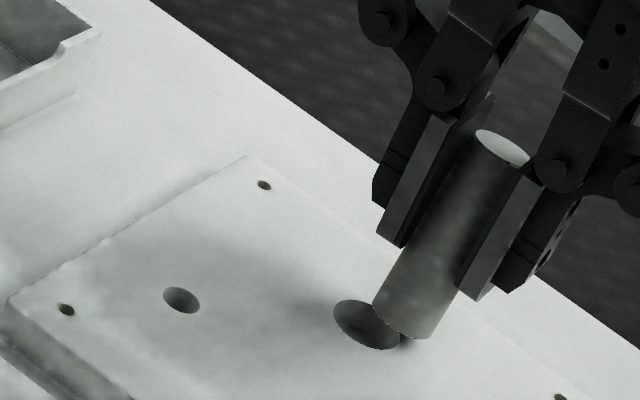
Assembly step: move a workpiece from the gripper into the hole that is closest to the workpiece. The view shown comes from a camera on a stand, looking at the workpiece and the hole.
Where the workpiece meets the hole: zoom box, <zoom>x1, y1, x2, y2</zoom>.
<zoom>240, 60, 570, 390</zoom>
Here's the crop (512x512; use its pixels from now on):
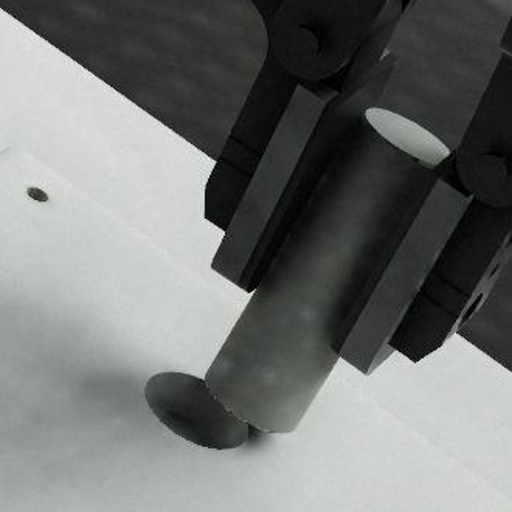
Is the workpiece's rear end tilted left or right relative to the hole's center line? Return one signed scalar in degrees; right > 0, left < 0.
1
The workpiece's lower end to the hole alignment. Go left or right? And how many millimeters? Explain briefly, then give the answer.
Leading end at [249, 403], hole at [197, 409]
Gap along the axis ≈ 3.8 mm
Pushed straight in, it lands at [238, 421]
Its miss has a component of 42.4 px right
Scale that way ≈ 6.59 px/mm
Offset = 42.4 / 6.59 = 6.4 mm
So: Left, 6.4 mm
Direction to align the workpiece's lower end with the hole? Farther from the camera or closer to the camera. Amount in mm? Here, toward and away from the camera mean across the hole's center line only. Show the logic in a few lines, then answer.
Leading end at [249, 403], hole at [197, 409]
Gap along the axis ≈ 3.8 mm
Pushed straight in, it lands at [238, 421]
Its miss has a component of 10.0 px farther from the camera
Scale that way ≈ 3.49 px/mm
Offset = 10.0 / 3.49 = 2.9 mm
So: Closer, 2.9 mm
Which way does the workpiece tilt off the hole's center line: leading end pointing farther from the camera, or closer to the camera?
Closer
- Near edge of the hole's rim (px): [181, 436]
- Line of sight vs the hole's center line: 58°
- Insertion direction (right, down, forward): [-0.41, 0.76, 0.50]
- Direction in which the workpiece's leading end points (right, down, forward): [-0.47, 0.81, 0.34]
